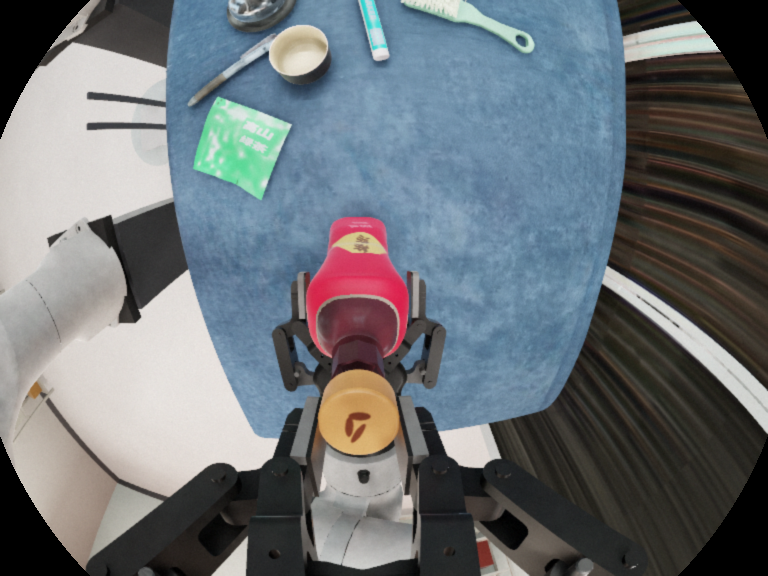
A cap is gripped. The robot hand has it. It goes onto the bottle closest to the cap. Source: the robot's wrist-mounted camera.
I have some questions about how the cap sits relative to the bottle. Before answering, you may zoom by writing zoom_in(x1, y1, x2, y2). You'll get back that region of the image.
zoom_in(260, 340, 420, 500)
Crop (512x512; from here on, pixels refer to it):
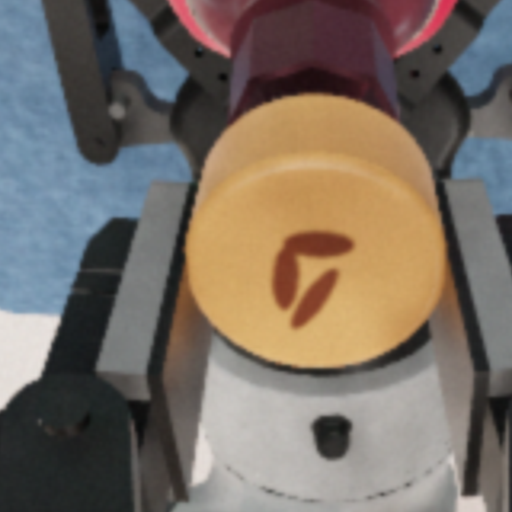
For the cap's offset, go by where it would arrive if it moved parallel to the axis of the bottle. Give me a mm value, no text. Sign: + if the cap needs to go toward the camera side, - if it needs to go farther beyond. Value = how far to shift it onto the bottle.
-2.5
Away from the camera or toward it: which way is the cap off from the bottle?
toward
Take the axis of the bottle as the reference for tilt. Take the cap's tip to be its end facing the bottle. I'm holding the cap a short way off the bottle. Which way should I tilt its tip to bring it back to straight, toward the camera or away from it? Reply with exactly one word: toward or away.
toward
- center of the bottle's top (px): (313, 124)
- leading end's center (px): (317, 199)
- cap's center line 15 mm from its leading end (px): (315, 259)
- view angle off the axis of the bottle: 44°
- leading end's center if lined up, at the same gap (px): (315, 211)
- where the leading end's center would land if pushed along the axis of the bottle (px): (315, 111)
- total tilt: 21°
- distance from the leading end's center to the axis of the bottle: 2.5 mm
